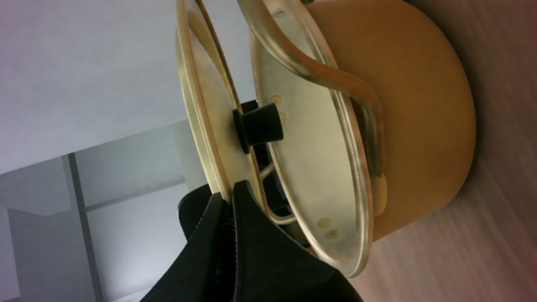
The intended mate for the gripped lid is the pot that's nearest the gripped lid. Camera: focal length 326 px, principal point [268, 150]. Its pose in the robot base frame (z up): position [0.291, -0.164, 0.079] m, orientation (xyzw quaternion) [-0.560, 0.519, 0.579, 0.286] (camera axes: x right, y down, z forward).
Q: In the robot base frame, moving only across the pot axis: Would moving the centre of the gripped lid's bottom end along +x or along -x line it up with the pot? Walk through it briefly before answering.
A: Move down in the image ≈ 11.7 mm, along [-0.95, -0.31, 0.00]
Move farther from the camera ≈ 1.2 mm, along [-0.31, 0.95, 0.00]
x: 11.7 × -0.95 + 1.2 × -0.31 = -11.5 mm
Answer: -x
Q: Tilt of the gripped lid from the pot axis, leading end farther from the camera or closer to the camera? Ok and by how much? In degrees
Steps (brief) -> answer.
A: If it were straight, the gripped lid would be seen about 77° from end-on
It's seen about 88° from end-on
Its back end leans 88 - 77 = 11° farther from the camera, so its leading end points closer to the camera
Answer: 11° closer
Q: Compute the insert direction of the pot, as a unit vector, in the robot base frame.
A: [0.00, 0.00, -1.00]
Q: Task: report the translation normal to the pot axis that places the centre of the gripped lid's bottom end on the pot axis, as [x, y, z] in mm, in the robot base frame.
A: [-11.5, -2.4, 0.0]
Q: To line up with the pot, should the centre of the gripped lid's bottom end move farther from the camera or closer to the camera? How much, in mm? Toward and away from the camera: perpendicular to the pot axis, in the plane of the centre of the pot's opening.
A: Unclear from this view: somewhere between 3.0 mm closer and 8.0 mm farther. I'd look again from closer, or from another side.
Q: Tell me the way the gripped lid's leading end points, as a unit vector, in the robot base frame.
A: [0.05, -0.19, -0.98]
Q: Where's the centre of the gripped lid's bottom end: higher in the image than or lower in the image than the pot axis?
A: Higher
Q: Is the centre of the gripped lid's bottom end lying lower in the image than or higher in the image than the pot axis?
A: Higher
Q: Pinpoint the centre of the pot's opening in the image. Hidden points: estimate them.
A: [290, 137]
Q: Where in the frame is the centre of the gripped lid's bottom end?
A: [281, 119]
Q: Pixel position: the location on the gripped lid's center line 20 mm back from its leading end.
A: [248, 128]
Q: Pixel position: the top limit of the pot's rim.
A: [255, 12]
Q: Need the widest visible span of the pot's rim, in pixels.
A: 269
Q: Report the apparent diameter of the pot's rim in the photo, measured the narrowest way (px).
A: 72
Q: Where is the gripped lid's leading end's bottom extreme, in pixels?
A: [286, 137]
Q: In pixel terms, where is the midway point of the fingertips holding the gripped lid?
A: [240, 210]
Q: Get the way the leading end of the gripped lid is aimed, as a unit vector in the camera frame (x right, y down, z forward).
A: [0.96, -0.27, -0.03]
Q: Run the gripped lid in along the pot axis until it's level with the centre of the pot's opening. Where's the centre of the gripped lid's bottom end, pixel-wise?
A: [285, 118]
